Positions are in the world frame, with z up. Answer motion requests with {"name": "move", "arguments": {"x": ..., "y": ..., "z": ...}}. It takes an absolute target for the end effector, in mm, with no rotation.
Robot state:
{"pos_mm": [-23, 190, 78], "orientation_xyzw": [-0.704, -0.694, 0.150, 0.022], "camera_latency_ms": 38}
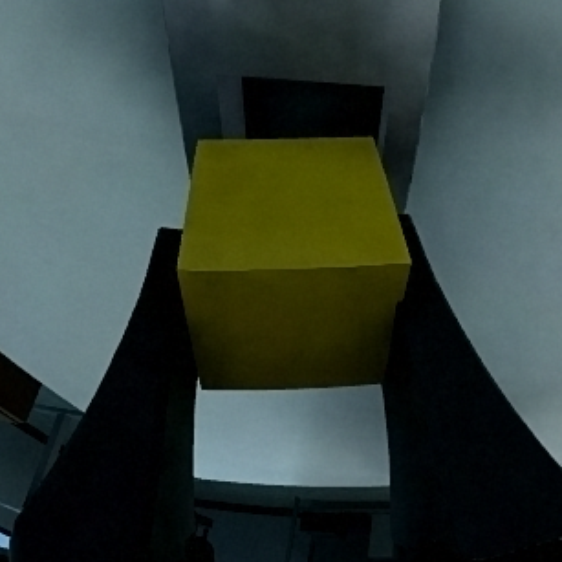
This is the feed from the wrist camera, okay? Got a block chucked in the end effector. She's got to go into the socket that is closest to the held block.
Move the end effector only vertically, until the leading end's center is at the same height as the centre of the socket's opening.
{"name": "move", "arguments": {"x": -23, "y": 190, "z": 65}}

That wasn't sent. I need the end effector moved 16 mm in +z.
{"name": "move", "arguments": {"x": -23, "y": 190, "z": 94}}
